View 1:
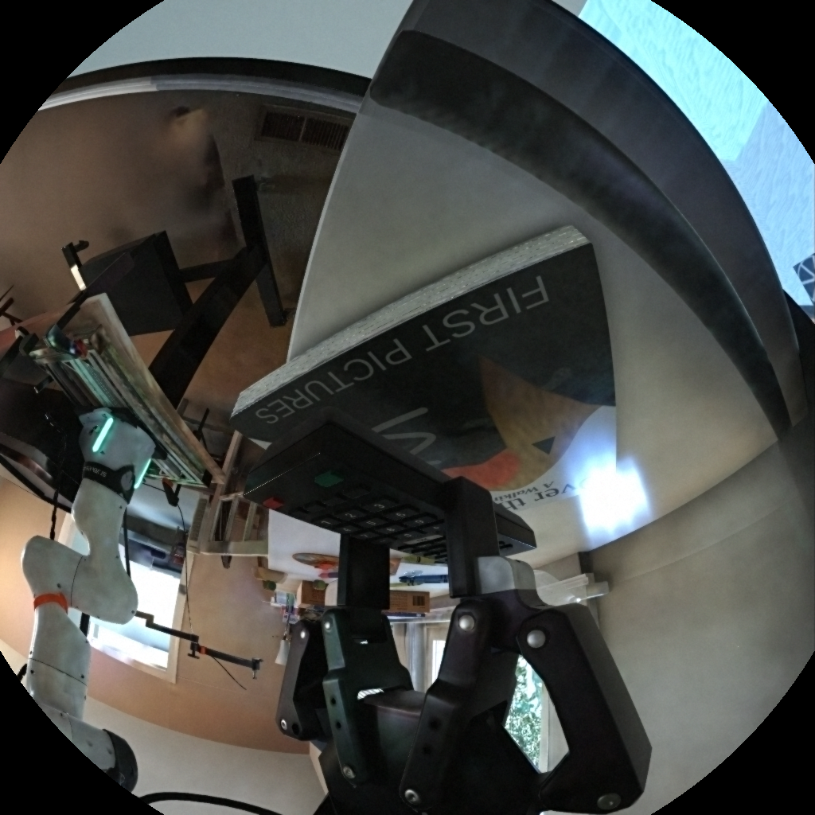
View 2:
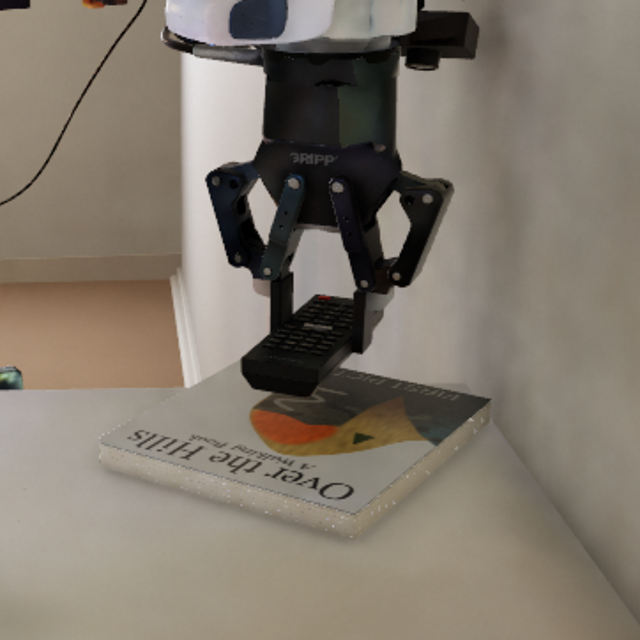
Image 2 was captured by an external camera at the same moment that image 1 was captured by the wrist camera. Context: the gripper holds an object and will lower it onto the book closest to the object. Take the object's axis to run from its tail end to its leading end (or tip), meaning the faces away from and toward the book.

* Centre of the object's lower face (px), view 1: (423, 492)
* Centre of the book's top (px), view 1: (464, 465)
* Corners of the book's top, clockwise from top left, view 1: (222, 421), (593, 240), (616, 482), (416, 533)
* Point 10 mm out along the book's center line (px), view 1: (465, 482)
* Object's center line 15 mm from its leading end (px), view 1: (424, 527)
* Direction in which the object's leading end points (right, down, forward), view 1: [-0.01, -0.78, 0.63]
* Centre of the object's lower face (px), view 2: (315, 358)
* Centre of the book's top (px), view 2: (298, 419)
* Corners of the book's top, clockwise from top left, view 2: (92, 440), (256, 349), (492, 398), (355, 513)
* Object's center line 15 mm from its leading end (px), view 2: (316, 335)
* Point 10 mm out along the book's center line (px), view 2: (299, 403)
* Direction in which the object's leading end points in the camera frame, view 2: [0.02, 0.94, 0.35]
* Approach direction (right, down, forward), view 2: [0.03, 0.94, 0.34]
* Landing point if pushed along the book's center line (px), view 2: (314, 399)
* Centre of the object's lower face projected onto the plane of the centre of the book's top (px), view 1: (422, 439)
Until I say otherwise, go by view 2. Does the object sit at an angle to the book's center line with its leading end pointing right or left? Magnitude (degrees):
0°
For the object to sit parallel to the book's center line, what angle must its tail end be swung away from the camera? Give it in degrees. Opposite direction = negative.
+1
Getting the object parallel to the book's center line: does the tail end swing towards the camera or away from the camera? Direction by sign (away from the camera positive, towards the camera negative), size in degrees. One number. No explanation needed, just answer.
+1
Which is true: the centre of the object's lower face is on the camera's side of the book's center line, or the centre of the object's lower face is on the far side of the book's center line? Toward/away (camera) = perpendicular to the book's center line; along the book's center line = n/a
Far side
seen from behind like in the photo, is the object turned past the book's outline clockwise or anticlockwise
anticlockwise
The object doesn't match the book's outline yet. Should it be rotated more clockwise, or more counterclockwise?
It should be rotated more clockwise.
